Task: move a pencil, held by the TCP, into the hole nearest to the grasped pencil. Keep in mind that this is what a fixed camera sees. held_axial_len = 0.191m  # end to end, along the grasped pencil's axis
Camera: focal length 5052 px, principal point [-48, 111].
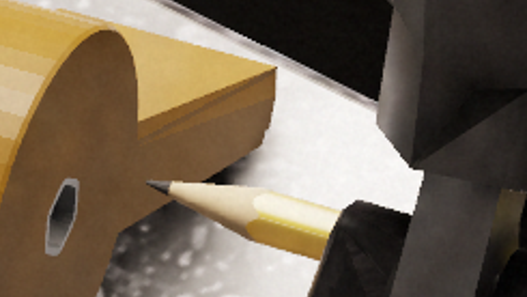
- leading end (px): [146, 182]
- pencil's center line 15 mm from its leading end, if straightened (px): [256, 212]
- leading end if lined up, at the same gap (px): [131, 236]
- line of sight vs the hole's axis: 72 degrees
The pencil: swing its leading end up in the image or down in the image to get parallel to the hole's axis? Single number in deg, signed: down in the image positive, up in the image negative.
1
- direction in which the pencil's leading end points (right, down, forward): [-0.90, -0.26, 0.35]
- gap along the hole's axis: 9.6 mm
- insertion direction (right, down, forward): [-0.91, -0.25, 0.34]
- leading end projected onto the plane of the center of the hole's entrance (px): [76, 162]
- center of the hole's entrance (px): [62, 216]
